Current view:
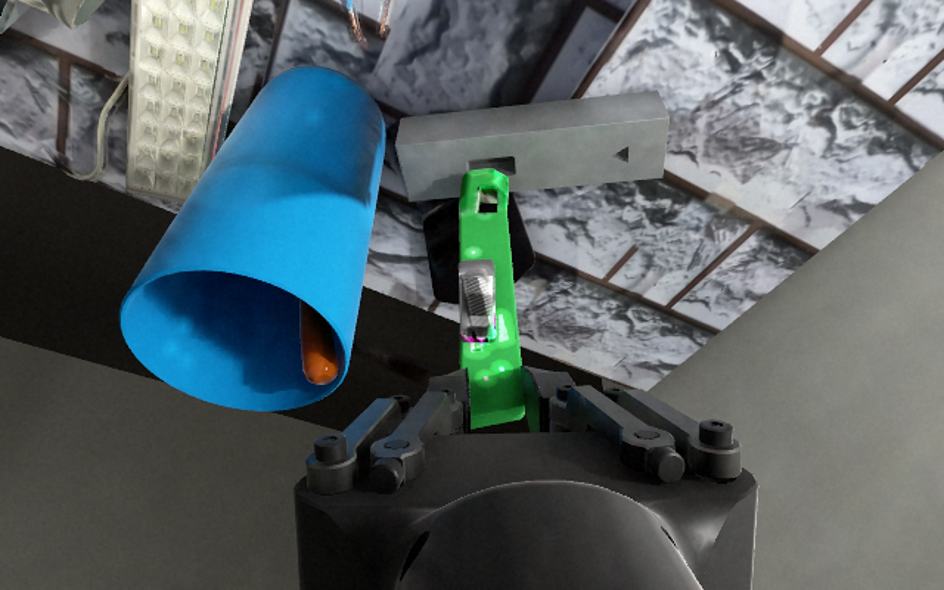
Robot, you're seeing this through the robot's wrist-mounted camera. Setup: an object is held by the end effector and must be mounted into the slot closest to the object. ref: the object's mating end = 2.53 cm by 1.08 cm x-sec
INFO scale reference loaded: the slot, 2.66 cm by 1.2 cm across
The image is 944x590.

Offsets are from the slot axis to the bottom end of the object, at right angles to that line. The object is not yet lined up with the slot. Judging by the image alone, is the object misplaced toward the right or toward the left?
Toward the left

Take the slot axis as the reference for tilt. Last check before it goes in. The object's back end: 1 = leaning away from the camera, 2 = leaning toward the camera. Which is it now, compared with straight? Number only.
1

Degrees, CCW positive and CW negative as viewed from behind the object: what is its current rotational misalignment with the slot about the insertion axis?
-6°

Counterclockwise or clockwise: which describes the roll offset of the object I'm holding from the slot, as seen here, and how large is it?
Clockwise, 6°.
